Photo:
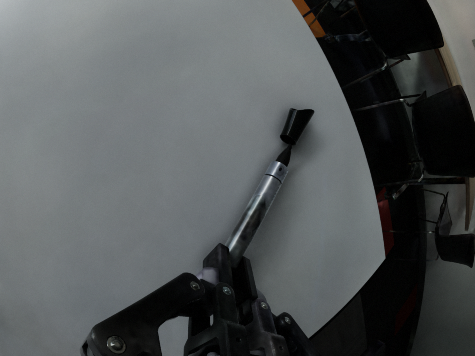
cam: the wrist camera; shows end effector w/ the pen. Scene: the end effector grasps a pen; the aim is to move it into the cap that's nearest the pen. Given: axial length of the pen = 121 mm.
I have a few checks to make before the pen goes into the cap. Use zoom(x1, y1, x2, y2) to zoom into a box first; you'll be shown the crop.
zoom(250, 100, 350, 200)
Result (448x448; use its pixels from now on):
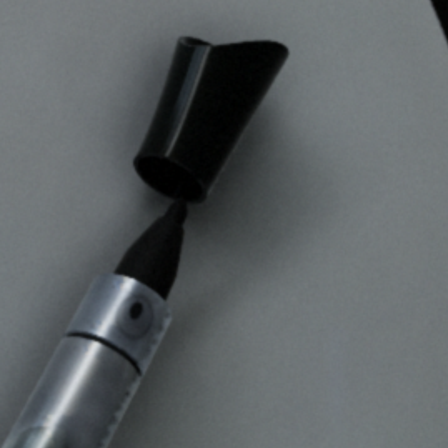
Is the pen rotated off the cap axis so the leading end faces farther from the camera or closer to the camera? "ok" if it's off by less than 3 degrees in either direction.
Farther
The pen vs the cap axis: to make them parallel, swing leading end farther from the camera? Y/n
No
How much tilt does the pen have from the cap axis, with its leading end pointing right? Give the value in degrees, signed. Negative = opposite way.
-1
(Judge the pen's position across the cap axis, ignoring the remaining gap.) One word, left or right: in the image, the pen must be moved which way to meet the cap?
left
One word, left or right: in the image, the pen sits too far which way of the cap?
right
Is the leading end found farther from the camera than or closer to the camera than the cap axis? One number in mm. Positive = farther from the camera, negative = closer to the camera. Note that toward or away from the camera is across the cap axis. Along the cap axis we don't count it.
-0.2
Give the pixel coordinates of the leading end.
(183, 199)
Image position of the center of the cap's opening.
(170, 178)
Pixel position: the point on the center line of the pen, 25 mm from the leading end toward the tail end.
(129, 306)
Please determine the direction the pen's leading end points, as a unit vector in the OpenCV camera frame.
[0.49, -0.82, 0.31]
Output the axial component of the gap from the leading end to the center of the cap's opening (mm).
2.7
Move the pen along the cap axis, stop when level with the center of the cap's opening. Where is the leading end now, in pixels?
(189, 188)
